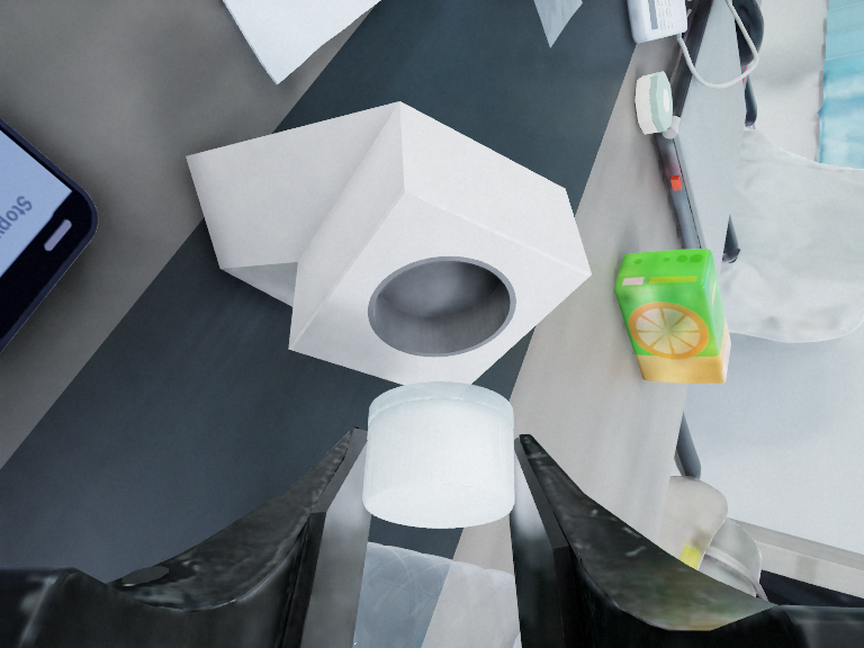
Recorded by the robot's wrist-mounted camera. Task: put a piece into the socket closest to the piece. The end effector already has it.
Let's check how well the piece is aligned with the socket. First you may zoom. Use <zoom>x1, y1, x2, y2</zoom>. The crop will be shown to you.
<zoom>200, 200, 640, 640</zoom>
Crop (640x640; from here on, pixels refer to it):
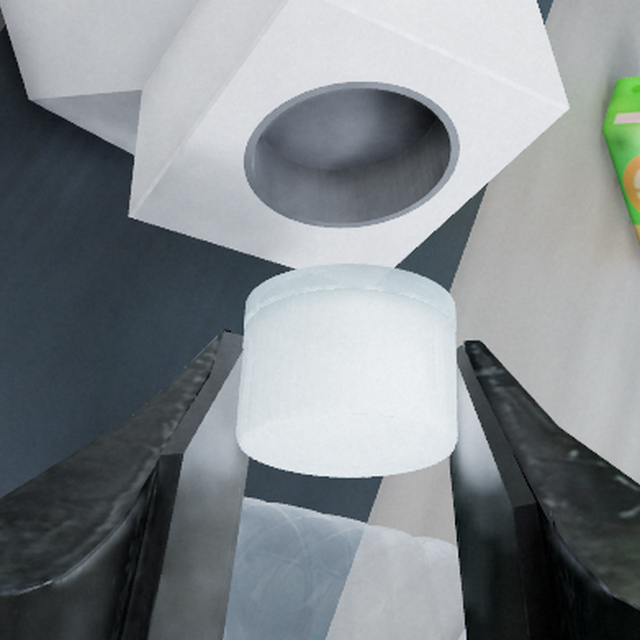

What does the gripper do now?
Swing the piece's tail end 5.4 degrees right and 8.1 degrees closer to the camera, pivoting on its leading end. Move the piece 2.3 mm right and 6.5 mm closer to the camera. Then slide it straight in.

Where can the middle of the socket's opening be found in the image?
(351, 161)

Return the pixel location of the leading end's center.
(350, 312)

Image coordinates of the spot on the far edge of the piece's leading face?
(355, 352)

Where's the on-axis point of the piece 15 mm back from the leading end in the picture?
(347, 408)

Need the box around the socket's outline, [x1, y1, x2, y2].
[252, 88, 450, 223]

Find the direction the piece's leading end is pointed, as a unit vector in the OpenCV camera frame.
[0.03, -0.85, 0.53]

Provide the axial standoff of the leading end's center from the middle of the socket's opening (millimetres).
24.7

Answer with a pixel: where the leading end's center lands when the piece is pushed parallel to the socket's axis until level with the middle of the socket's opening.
(340, 188)

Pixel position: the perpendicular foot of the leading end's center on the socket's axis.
(363, 286)
